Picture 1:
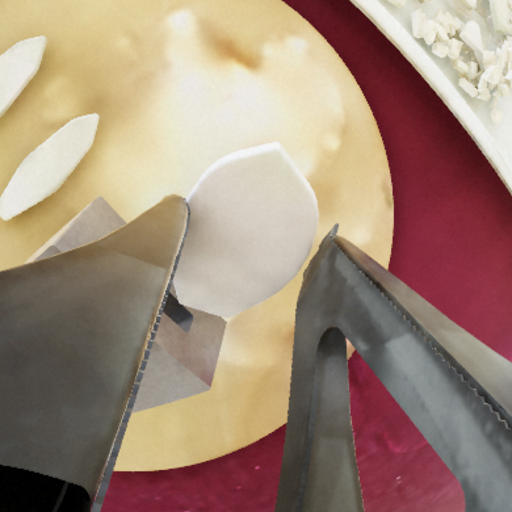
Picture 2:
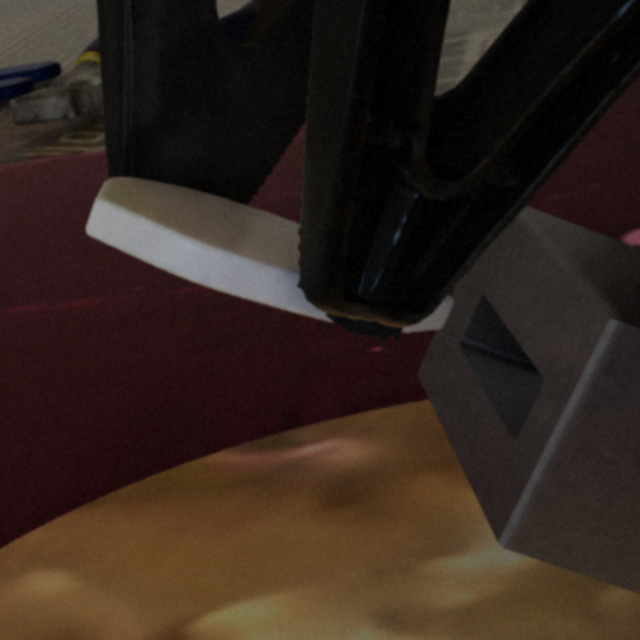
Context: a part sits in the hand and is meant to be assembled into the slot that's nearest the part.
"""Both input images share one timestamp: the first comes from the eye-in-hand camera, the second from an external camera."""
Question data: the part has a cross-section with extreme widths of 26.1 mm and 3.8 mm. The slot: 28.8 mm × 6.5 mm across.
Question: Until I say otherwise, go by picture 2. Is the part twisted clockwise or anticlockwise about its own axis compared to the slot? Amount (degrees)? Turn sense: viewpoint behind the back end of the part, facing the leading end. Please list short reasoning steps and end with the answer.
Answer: Across its leading end, its midline runs from [414, 312] to [428, 280]
Matched to the slot, that would run from [413, 311] to [428, 280]
So it's rolled about 2° anticlockwise
=> anticlockwise, 2°

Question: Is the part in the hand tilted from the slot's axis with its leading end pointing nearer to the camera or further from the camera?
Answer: further

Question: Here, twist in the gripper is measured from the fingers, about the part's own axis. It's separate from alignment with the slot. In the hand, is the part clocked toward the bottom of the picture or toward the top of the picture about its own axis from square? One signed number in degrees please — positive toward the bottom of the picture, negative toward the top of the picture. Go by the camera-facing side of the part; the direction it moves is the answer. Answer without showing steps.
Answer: 5

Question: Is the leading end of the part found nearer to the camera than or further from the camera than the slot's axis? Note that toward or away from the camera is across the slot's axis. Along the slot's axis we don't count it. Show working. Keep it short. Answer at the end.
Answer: Picture 2: leading end at [421, 296], slot at [497, 362]
Picture 1: leading end at [202, 308], slot at [148, 285]
Let g be the gap along the axis, d the offset away from picture 2's camera, and s the offset downward in picture 2
s ≈ -3.7 mm
In picture 2 it looks 10.0 mm out along the axis: 0.95 g + 0.31 d = 10.0
In picture 1 it looks 10.6 mm across the axis (down is positive): 0.83 d - 0.56 s = 10.6
Solving: g = 7.2 mm, d = 10.3 mm
=> further

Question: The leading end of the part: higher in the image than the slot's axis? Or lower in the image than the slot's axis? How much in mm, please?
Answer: higher, 3.7 mm

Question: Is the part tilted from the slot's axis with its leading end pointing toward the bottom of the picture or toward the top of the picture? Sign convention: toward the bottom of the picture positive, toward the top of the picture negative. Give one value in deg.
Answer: -4

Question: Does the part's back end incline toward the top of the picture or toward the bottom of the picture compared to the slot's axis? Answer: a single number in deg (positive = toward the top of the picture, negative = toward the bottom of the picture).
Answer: -4

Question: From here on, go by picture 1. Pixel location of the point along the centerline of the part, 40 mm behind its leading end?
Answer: [282, 154]

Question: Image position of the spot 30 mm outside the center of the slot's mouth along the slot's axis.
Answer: [254, 218]

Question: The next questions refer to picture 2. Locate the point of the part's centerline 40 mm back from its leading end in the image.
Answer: [97, 213]

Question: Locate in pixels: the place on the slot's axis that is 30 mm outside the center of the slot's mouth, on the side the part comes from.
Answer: [217, 262]

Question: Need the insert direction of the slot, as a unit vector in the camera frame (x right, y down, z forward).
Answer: [0.94, 0.30, 0.18]

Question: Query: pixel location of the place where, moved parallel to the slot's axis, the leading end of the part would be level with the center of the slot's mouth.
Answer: [482, 318]

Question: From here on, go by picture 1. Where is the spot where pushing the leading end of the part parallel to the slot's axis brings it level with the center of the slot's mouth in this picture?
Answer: [179, 319]

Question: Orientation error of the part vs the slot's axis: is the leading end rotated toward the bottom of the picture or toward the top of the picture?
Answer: down

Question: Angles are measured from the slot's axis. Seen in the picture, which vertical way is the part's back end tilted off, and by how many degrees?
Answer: Up, 24°

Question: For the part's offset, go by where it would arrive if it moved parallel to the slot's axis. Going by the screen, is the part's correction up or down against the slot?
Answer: The correction is up on the screen.
